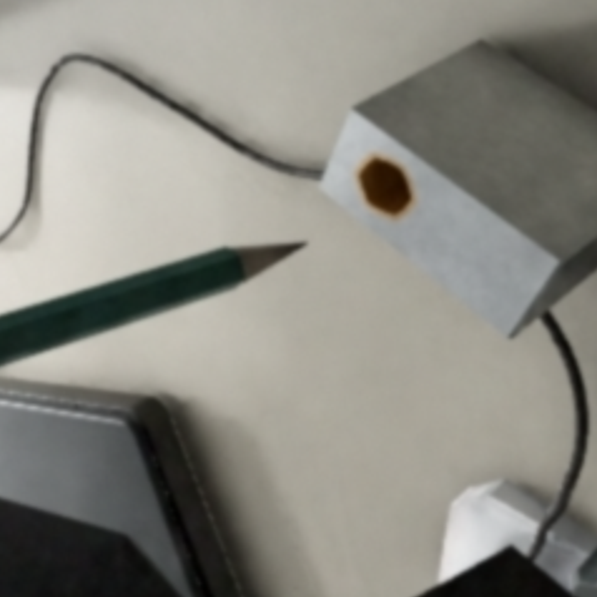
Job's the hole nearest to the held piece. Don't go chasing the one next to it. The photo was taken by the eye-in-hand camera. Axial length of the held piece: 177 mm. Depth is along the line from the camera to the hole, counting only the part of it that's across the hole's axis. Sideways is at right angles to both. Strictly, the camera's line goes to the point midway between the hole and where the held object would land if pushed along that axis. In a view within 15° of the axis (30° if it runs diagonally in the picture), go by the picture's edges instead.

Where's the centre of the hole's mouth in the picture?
[384, 186]
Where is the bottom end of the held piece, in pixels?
[308, 242]
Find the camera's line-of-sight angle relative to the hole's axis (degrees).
43.9°
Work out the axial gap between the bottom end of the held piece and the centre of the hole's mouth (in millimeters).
32.2 mm
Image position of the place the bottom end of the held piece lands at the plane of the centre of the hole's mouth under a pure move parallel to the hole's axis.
[416, 176]
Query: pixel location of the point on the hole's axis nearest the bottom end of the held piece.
[278, 251]
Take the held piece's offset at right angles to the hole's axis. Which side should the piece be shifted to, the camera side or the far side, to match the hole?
The far side, 8.3 mm.
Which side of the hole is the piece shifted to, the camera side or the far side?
The camera side, 8.3 mm.
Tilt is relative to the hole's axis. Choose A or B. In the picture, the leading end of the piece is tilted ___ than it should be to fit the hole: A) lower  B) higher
A
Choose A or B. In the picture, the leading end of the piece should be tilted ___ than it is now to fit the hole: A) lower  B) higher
B
